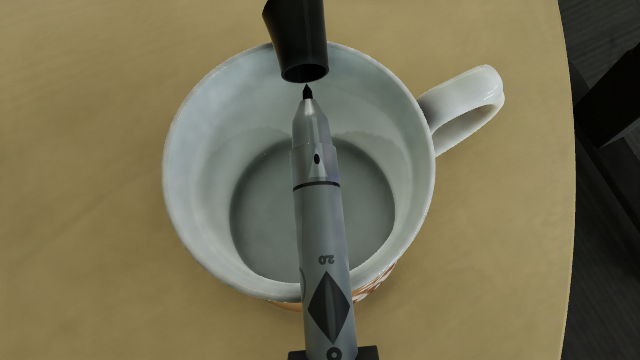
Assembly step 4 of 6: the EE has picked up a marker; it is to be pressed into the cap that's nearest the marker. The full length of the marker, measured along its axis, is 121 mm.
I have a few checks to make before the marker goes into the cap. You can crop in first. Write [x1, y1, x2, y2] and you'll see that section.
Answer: [250, 50, 360, 160]
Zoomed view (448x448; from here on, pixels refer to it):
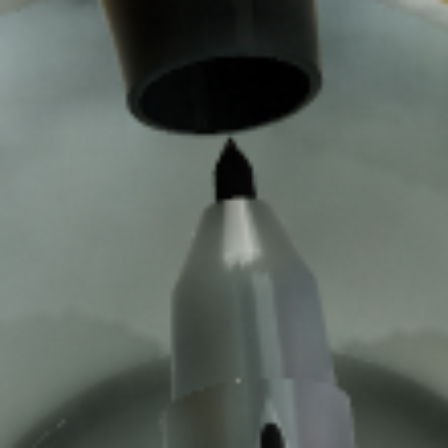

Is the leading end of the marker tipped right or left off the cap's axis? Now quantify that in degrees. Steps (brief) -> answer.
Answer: Leading end at (229, 135)
20 mm back along its center line: (251, 363)
If it were straight, that would be at (255, 365)
The difference has a component of 4.0 px left
At about 12.55 px/mm, that's 4.0 / 12.55 = 0.3 mm
Its tail end leans asin(0.3 / 20) = 1° that way, so its leading end points right
Final answer: 1 degree right

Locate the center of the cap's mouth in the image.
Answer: (225, 94)

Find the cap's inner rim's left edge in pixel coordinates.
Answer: (140, 103)

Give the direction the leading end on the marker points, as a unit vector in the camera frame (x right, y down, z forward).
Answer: [-0.09, -0.95, 0.28]

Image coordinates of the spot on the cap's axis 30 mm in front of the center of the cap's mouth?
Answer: (264, 443)

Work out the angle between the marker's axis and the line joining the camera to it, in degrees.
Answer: 64

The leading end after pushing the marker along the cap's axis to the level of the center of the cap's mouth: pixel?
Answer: (226, 102)
